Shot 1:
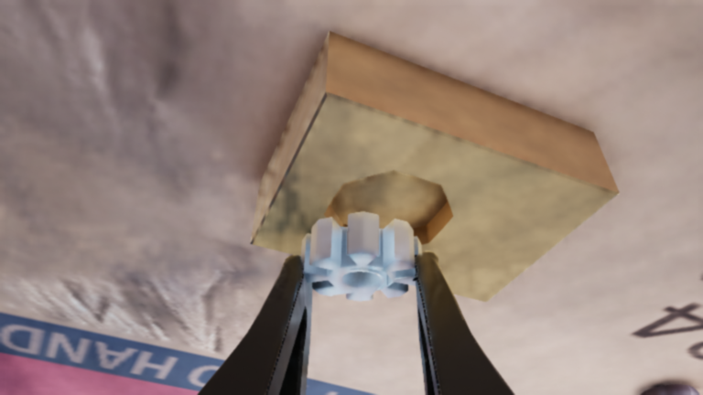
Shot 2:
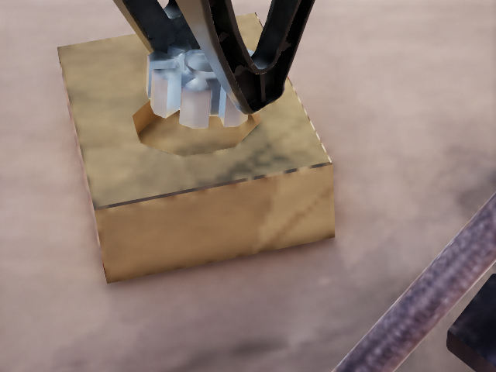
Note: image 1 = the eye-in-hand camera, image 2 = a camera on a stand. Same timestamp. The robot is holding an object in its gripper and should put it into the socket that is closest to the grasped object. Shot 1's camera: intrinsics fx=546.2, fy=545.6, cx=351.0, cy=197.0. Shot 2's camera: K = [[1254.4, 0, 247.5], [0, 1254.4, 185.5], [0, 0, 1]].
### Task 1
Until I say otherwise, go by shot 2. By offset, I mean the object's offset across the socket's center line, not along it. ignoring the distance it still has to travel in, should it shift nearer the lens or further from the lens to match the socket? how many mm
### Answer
further from the lens, 7.8 mm

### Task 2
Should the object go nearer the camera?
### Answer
No

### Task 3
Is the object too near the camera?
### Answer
Yes

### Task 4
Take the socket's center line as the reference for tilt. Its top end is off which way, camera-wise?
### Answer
Away from the camera.

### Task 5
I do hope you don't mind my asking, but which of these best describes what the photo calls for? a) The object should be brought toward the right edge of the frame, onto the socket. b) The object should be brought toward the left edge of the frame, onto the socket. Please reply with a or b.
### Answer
b

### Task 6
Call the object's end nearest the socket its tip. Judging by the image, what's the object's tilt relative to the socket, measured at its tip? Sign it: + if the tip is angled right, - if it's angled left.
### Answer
-9°

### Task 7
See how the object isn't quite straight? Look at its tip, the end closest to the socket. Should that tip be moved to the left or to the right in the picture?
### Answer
Right
